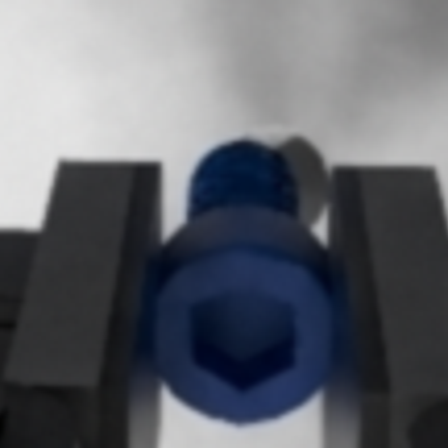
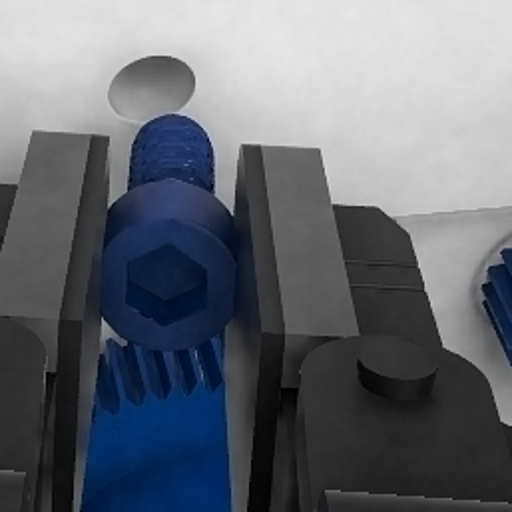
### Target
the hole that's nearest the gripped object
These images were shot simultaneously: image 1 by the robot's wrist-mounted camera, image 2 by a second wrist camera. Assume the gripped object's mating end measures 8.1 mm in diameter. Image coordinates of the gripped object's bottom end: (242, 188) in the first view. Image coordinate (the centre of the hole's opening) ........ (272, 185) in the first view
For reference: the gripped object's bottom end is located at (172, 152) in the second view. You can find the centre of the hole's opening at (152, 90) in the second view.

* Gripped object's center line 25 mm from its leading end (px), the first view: (243, 318)
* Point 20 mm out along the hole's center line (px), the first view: (208, 183)
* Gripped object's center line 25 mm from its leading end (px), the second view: (167, 269)
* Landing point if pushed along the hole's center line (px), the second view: (152, 88)
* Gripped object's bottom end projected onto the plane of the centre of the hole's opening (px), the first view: (272, 189)
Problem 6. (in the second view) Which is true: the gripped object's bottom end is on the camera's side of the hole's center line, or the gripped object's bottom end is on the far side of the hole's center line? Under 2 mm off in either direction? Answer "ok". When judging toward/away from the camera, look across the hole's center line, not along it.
ok
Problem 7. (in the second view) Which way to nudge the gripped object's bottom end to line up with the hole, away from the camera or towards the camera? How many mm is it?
Away, 0.3 mm
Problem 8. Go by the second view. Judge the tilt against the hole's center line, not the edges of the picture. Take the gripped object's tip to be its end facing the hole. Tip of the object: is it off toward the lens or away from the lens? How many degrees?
Away from the lens, 23.4°
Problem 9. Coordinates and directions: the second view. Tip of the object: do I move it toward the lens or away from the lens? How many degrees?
Toward the lens, 23.4°
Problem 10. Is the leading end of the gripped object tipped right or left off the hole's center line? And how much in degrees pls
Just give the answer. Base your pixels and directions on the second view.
Right, 7.8°
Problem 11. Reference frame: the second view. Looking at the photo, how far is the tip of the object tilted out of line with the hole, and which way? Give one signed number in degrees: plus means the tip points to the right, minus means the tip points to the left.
7.8°
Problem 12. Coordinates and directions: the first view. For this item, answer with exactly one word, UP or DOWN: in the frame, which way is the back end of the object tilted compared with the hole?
DOWN
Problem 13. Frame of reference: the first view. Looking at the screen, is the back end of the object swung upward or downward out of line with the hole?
downward
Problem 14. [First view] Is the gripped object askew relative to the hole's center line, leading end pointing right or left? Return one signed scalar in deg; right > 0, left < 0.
-13.2
